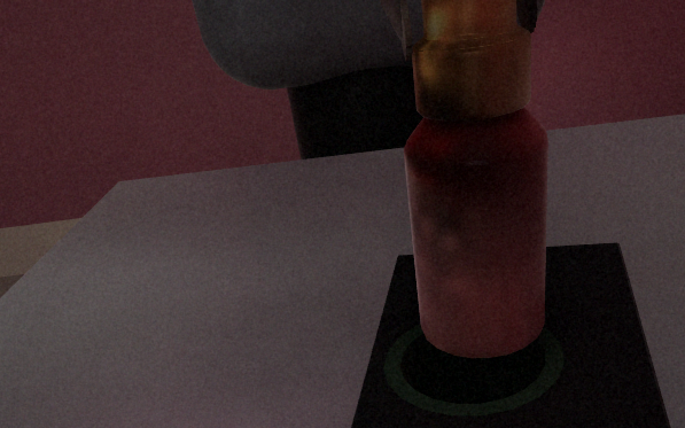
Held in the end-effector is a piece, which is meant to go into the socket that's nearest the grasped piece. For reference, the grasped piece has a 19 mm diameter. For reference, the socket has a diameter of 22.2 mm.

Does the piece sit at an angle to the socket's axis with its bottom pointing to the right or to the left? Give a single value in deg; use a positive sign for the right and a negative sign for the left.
-1

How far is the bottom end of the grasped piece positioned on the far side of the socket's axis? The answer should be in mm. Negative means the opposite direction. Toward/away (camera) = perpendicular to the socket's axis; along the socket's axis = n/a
4.2

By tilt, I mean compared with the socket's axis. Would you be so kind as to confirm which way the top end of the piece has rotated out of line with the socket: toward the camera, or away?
Away

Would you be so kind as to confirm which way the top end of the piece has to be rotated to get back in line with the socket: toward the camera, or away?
Toward

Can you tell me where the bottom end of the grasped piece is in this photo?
(482, 331)

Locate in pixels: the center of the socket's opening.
(471, 358)

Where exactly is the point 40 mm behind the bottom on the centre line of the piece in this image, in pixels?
(472, 60)

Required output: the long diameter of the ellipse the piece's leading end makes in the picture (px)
120 px

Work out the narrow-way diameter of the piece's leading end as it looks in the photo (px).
62 px

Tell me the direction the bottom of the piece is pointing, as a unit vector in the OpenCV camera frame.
[0.14, 0.82, 0.55]

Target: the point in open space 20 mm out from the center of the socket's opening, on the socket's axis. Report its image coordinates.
(463, 240)

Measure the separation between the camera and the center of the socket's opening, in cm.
10.7 cm

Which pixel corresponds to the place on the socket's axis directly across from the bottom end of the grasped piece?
(471, 347)

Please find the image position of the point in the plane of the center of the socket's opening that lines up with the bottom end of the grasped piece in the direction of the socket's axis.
(482, 341)

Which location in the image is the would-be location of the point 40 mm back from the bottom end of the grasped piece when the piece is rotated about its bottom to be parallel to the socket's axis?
(467, 63)
